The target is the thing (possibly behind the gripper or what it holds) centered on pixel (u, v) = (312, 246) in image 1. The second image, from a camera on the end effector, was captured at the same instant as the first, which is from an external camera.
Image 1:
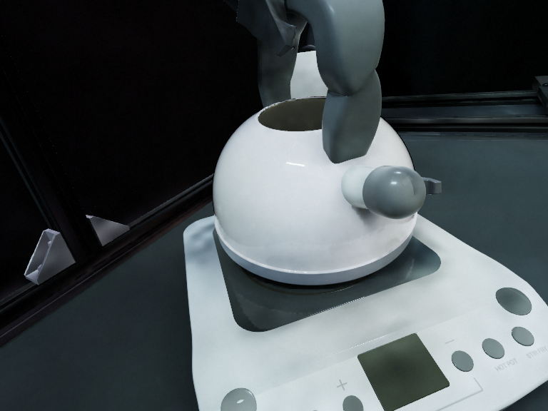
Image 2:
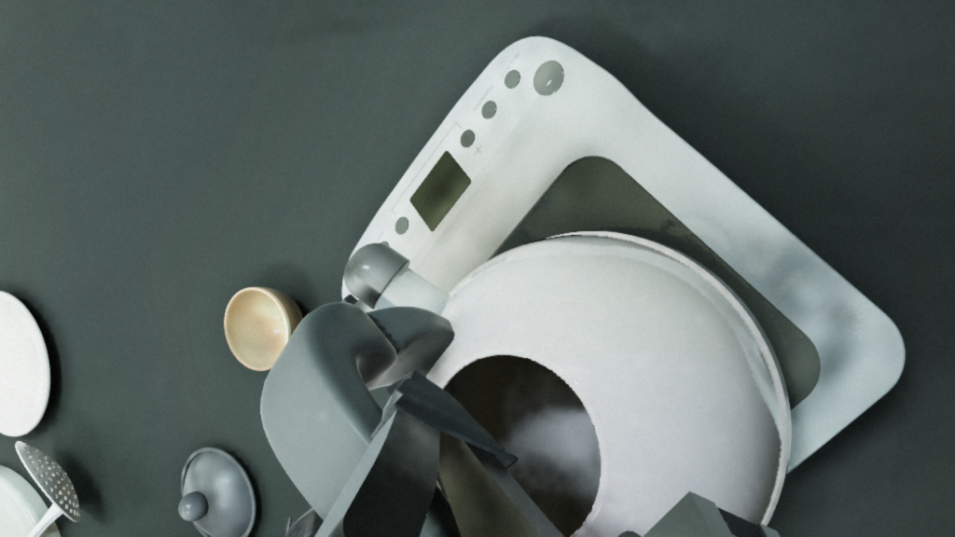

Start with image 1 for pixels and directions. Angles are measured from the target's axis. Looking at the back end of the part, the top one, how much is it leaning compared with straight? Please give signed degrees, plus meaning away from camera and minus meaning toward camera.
-7°

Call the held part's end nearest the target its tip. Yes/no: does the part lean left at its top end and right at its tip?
no

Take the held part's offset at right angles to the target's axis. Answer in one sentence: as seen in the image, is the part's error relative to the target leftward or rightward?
Its error is rightward.

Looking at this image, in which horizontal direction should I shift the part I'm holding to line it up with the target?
To the left.

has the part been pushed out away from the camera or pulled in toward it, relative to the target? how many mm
pushed out away from the camera, 22 mm

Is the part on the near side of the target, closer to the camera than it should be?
No
